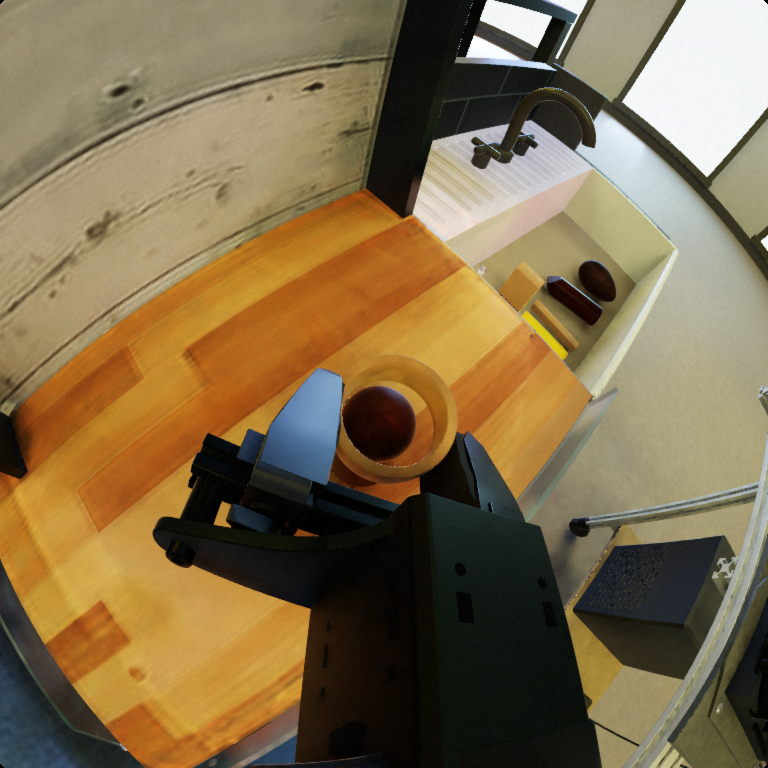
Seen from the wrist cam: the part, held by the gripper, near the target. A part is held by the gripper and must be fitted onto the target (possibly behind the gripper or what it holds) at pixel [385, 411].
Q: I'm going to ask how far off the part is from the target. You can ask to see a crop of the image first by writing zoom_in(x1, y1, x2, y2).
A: zoom_in(300, 350, 460, 510)
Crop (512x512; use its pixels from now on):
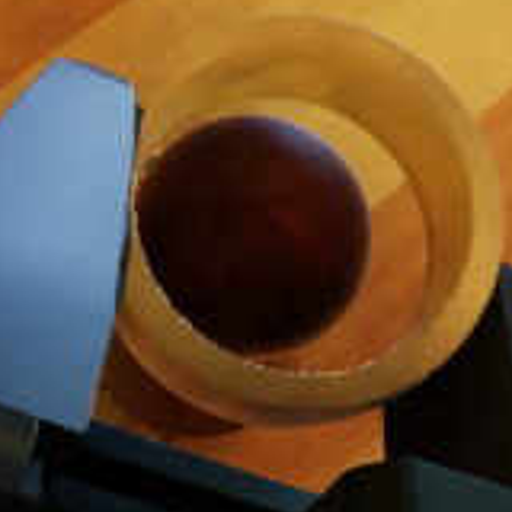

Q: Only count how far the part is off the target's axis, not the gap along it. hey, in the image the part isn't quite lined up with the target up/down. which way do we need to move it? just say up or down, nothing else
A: up

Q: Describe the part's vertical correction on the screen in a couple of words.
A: Move it up

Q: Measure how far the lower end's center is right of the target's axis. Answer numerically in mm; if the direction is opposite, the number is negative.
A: 0.1
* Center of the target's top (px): [273, 197]
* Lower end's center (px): [279, 242]
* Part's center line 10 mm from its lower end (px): [297, 216]
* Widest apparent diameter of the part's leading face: 373 px
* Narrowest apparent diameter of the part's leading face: 352 px
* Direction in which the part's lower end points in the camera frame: [-0.17, 0.36, 0.92]
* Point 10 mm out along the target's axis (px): [290, 168]
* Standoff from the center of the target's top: 3.0 mm
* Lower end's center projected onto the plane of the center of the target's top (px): [274, 249]
